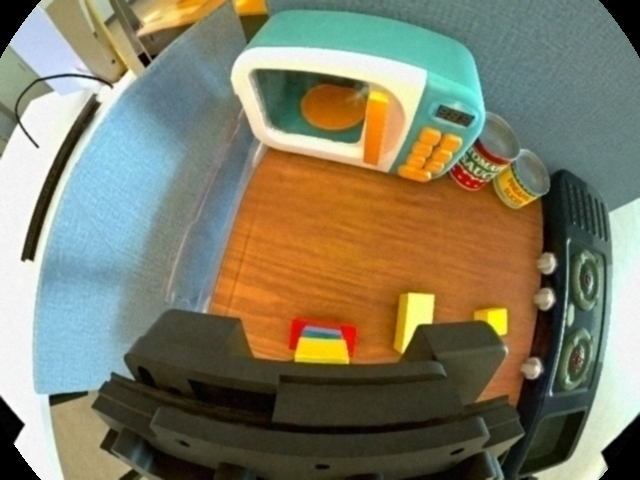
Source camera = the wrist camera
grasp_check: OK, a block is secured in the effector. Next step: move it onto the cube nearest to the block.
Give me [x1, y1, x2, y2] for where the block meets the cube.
[290, 300, 390, 400]
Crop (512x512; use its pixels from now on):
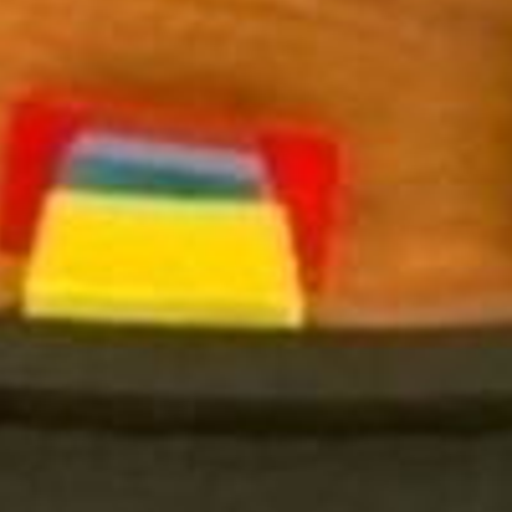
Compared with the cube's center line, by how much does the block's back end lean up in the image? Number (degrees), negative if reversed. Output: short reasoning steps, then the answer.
Leading end at [157, 295]
10 mm back along its center line: [156, 329]
If it were straight, that would be at [156, 314]
The difference has a component of 15.6 px down in the image
At about 7.56 px/mm, that's 15.6 / 7.56 = 2.1 mm
Its back end leans asin(2.1 / 10) = 12° that way, so its leading end points up in the image
So: -12
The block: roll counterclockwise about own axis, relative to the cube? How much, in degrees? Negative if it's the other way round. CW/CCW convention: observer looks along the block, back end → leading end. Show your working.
Across its leading end, its midline runs from [39, 287] to [274, 300]
Matched to the cube, that would run from [40, 280] to [273, 307]
So it's rolled about 4° counterclockwise
So: 4
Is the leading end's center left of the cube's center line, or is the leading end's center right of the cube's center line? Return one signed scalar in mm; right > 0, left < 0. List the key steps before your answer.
Leading end at [157, 295], cube at [152, 268]
Gap along the axis ≈ 8.7 mm
Pushed straight on, it lands at [158, 280]
Its miss has a component of 6.0 px right
Scale that way ≈ 7.32 px/mm
Offset = 6.0 / 7.32 = 0.8 mm
So: 0.8
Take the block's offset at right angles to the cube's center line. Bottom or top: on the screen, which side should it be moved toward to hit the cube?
top
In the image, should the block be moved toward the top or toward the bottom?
Top
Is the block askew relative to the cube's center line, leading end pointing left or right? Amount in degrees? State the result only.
0°
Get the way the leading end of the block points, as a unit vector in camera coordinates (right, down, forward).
[0.01, 0.02, 1.00]
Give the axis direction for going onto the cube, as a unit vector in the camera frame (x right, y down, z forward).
[0.02, 0.22, 0.98]
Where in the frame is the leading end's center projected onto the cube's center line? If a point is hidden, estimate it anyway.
[151, 282]
